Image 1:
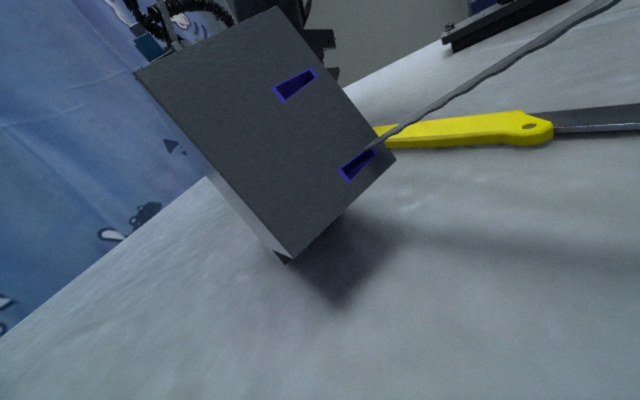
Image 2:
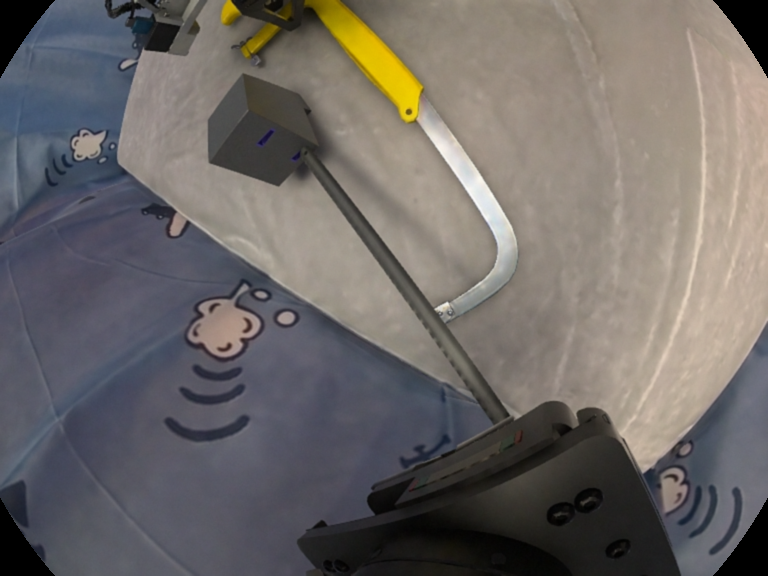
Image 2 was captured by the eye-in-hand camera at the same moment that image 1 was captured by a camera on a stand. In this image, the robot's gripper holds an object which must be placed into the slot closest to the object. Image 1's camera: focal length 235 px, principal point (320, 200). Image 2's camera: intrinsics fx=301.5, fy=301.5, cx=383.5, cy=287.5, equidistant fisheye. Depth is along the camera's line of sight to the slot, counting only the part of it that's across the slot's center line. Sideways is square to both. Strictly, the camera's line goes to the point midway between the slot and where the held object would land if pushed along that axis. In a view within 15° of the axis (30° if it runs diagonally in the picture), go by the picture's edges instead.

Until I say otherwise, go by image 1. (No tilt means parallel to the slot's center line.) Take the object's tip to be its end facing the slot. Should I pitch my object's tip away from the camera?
Yes.

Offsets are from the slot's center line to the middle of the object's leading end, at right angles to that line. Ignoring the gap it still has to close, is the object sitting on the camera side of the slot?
No

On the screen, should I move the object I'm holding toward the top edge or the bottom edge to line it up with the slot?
bottom

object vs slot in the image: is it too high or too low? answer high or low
high
